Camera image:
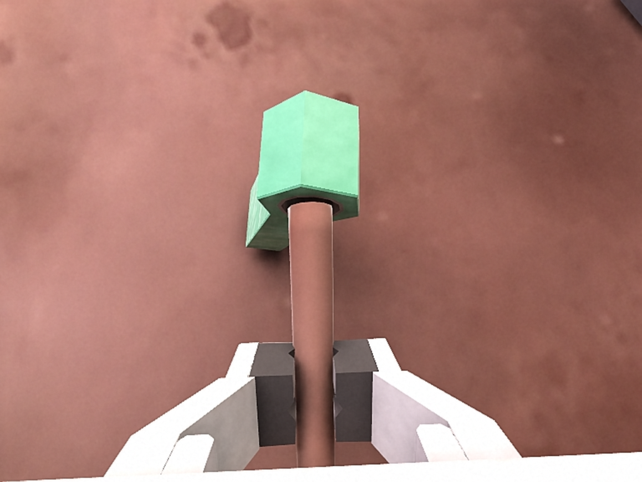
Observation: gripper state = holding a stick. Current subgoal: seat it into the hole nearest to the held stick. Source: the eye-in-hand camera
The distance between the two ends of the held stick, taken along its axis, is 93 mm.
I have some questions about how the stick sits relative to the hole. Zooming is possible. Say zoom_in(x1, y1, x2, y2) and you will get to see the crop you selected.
zoom_in(190, 120, 430, 360)
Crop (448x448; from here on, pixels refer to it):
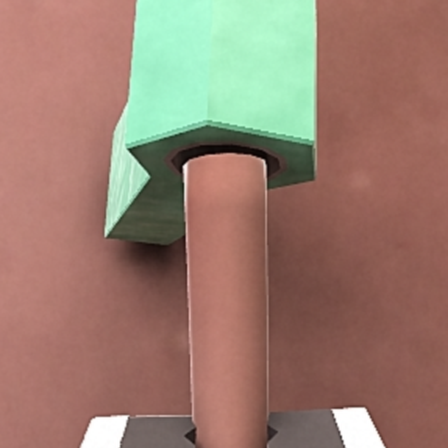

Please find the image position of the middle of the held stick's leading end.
(225, 165)

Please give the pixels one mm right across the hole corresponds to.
6.4

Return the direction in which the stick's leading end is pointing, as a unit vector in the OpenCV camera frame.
[-0.03, -0.98, 0.17]

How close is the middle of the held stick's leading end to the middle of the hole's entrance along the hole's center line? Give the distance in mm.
2.7 mm

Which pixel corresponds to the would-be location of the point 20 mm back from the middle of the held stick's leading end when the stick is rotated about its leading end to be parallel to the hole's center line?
(219, 305)

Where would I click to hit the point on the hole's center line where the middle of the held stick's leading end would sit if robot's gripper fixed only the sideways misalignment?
(225, 182)

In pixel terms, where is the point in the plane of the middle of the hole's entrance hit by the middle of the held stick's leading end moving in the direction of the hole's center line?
(225, 147)

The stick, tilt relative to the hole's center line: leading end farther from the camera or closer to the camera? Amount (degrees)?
4 degrees closer

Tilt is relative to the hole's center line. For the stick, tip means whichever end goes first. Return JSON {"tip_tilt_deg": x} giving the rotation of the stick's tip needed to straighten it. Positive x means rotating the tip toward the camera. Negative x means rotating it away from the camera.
{"tip_tilt_deg": -4}

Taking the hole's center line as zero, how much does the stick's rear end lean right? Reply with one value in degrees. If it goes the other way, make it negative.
+4

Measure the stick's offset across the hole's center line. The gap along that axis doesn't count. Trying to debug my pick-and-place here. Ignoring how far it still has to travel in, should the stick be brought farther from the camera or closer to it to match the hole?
Farther
